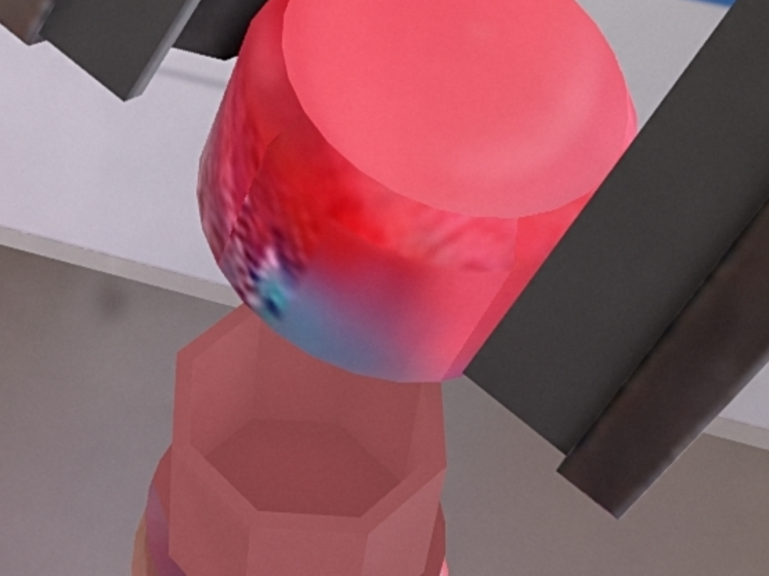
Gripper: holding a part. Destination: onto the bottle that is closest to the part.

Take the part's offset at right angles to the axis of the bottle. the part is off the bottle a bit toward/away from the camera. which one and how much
away, 6.2 mm
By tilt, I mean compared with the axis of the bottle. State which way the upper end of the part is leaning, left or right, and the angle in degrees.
Right, 11.3 degrees
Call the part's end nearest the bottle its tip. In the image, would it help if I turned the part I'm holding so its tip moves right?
Yes
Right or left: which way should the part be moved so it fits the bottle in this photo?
left
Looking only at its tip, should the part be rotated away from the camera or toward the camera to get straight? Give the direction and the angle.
Toward the camera, 3.3°
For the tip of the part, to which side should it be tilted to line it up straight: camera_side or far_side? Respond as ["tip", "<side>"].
["tip", "camera_side"]
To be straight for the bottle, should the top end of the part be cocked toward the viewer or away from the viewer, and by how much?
Away from the viewer, 3.3°
